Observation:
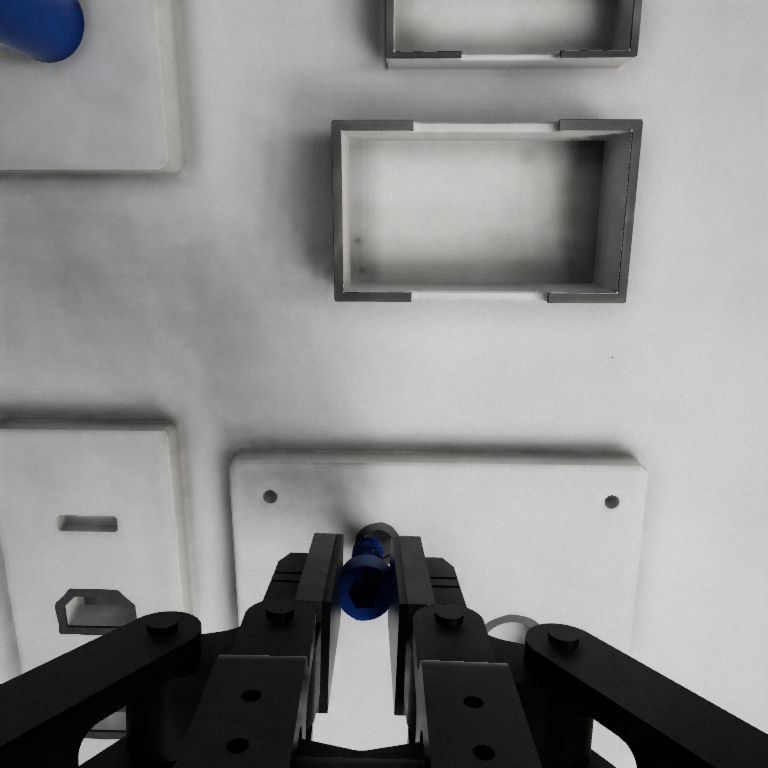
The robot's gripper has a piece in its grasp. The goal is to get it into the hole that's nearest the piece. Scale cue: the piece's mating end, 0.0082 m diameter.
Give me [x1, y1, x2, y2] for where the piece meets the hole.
[290, 520, 440, 670]
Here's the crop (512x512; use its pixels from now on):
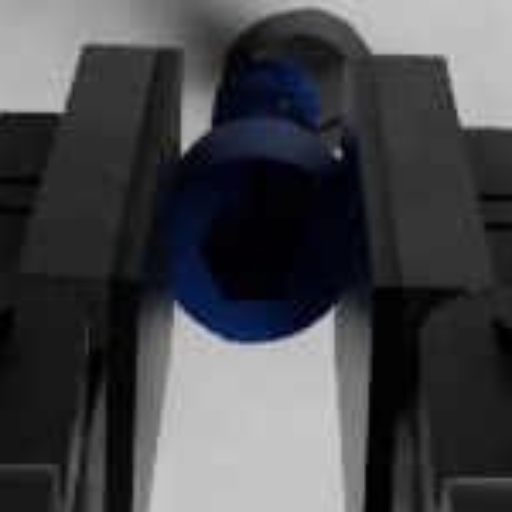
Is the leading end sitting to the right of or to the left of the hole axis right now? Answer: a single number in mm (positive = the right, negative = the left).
-2.5
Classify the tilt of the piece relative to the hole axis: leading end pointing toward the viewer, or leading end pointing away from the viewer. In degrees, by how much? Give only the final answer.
away, 10 degrees
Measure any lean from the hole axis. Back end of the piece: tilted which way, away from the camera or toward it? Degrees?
Toward the camera, 10°
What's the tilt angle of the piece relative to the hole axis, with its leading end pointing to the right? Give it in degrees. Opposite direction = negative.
-1
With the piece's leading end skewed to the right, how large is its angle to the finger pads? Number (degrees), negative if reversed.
1
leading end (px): (266, 107)
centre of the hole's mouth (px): (300, 84)
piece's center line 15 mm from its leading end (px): (261, 178)
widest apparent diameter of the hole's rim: 111 px
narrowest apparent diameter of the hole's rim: 99 px
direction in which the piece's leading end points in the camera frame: [0.00, -0.09, 1.00]
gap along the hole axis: 3.4 mm
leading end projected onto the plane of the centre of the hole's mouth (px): (269, 85)
